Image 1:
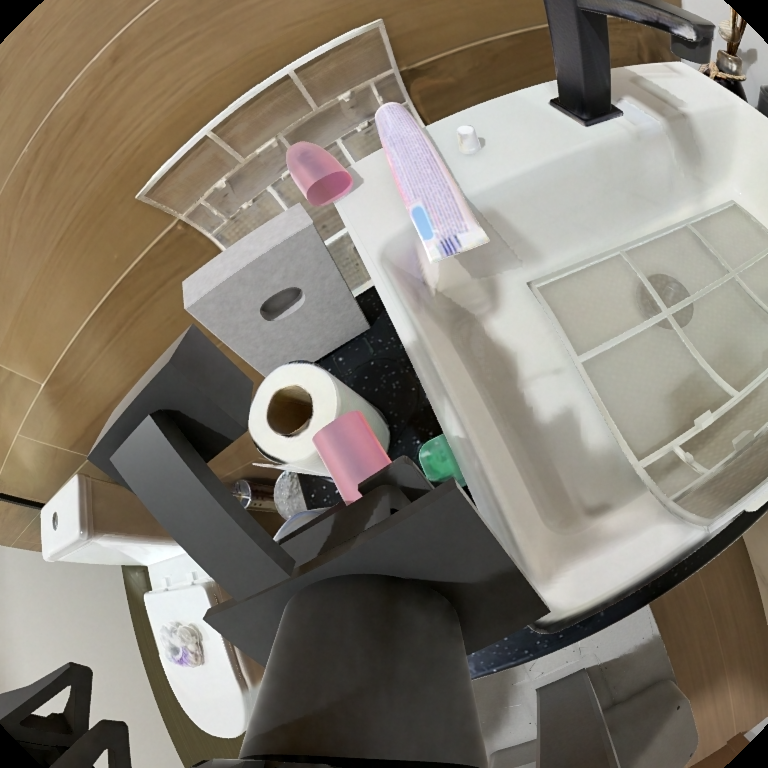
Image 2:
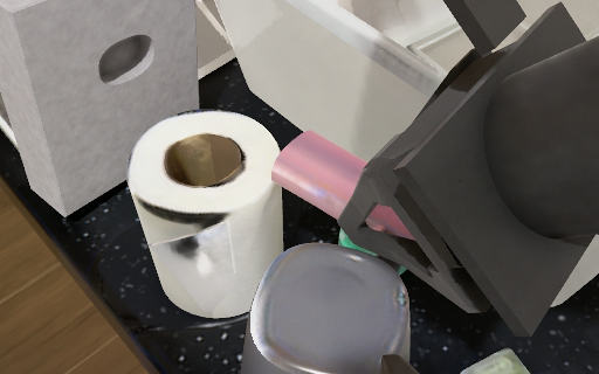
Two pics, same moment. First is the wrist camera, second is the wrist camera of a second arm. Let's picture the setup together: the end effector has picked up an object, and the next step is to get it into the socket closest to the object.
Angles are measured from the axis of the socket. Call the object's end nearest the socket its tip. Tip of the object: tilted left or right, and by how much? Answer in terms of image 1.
Left by 3.7°
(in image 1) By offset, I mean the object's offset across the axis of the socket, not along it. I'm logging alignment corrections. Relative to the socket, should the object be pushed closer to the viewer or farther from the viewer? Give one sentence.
It should be pushed farther from the viewer.
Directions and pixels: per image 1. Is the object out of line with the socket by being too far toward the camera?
Yes
